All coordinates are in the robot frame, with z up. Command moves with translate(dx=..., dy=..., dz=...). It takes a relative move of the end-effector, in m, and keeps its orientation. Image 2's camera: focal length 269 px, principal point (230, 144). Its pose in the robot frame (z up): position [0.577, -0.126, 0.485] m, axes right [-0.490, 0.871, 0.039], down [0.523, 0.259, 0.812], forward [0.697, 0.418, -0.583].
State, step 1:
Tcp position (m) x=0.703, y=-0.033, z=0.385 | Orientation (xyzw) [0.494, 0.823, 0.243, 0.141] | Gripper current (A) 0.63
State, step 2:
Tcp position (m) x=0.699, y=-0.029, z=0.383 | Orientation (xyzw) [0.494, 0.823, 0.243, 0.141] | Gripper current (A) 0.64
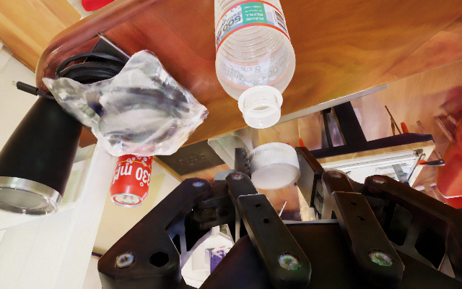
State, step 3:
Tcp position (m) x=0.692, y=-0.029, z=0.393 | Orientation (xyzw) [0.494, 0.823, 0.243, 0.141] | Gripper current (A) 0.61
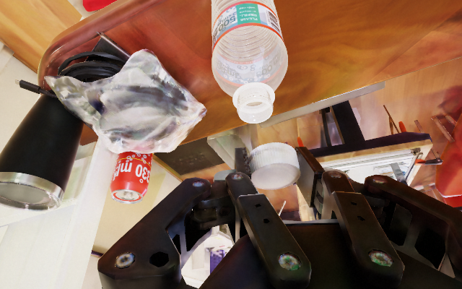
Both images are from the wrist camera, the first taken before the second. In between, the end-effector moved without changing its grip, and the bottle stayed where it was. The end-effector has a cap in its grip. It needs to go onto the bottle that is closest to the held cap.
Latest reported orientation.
[0.494, 0.823, 0.243, 0.141]
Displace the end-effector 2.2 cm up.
translate(dx=0.000, dy=0.000, dz=0.022)
